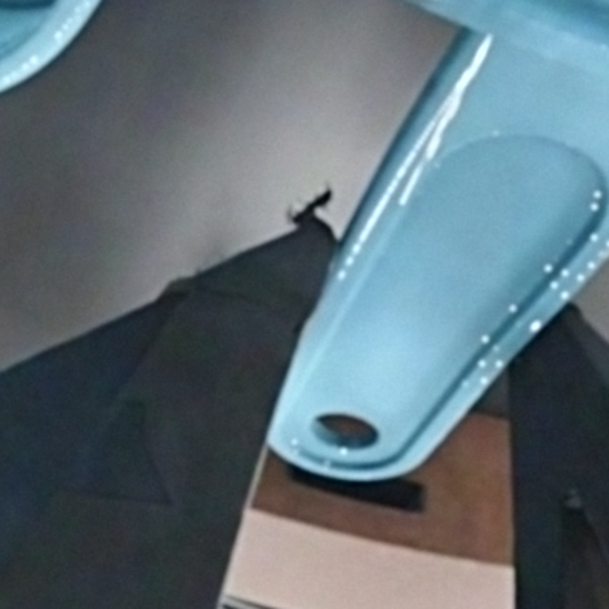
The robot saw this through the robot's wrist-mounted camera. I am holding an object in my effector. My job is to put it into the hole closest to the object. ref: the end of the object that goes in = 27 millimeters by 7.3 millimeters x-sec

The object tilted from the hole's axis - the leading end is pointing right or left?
Left
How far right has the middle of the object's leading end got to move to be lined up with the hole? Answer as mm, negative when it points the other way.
8.7
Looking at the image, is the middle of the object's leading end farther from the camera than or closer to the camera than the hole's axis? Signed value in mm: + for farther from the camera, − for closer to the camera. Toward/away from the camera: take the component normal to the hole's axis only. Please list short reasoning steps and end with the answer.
Leading end at (318, 456), hole at (357, 483)
Gap along the axis ≈ 24.3 mm
Pushed straight in, it lands at (289, 515)
Its miss has a component of 60.3 px closer to the camera
Scale that way ≈ 4.07 px/mm
Offset = 60.3 / 4.07 = 14.8 mm
=> -14.8
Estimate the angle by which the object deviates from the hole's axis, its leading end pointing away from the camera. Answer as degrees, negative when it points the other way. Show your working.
Leading end at (318, 456)
50 mm back along its center line: (445, 289)
If it were straight, that would be at (419, 253)
The difference has a component of 16.9 px closer to the camera
At about 5.11 px/mm, that's 16.9 / 5.11 = 3.3 mm
Its rear end leans asin(3.3 / 50) = 4° that way, so its leading end points farther from the camera
=> 4
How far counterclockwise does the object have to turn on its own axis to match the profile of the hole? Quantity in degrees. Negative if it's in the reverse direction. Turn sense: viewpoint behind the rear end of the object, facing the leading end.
0
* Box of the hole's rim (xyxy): [289, 450, 422, 514]
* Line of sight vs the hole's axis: 33°
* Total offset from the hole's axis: 17.2 mm
